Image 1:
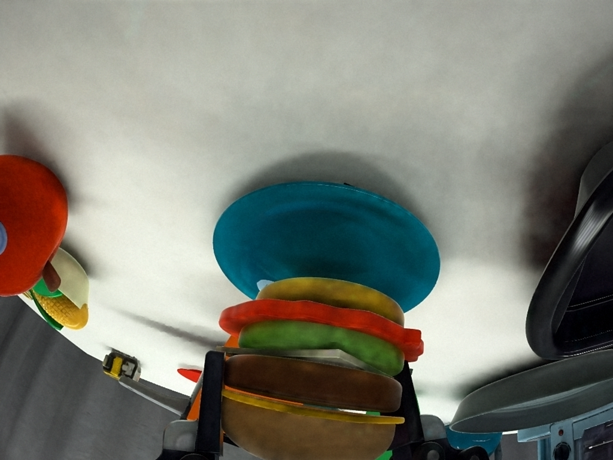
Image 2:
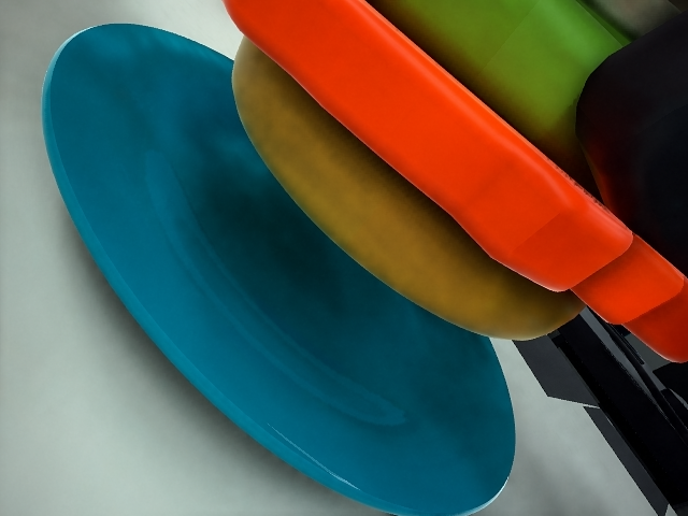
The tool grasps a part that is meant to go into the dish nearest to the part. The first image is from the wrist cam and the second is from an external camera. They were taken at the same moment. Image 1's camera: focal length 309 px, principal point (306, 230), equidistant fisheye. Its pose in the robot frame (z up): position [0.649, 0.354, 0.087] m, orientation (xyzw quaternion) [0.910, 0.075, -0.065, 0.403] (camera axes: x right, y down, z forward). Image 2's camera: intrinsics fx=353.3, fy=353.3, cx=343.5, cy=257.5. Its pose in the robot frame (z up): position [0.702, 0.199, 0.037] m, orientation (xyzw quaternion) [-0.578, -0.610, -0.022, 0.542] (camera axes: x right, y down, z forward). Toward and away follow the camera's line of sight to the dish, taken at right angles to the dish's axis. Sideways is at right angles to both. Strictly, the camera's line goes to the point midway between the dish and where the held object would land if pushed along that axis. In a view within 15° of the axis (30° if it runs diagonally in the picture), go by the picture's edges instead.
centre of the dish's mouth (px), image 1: (322, 274)
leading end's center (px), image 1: (329, 305)
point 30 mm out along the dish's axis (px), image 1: (310, 338)
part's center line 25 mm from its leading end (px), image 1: (320, 364)
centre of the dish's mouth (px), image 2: (352, 223)
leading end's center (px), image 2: (397, 191)
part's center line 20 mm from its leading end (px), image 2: (489, 88)
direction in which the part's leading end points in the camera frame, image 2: [-0.58, 0.63, 0.52]
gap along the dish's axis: 12.4 mm
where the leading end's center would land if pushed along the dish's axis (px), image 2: (347, 236)
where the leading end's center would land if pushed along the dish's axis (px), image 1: (333, 281)

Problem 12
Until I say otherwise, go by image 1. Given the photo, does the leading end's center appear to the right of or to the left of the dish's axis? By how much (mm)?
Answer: right, 5.3 mm

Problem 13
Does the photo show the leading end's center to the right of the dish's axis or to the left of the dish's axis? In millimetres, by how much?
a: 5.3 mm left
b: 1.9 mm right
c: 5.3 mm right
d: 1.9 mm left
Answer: c

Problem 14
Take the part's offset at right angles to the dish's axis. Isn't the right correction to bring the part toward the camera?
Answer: Yes

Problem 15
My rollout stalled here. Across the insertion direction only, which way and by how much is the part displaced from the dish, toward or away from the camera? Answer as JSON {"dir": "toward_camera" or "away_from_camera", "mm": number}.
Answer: {"dir": "away_from_camera", "mm": 3.7}

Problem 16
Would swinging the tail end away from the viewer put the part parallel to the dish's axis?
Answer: no
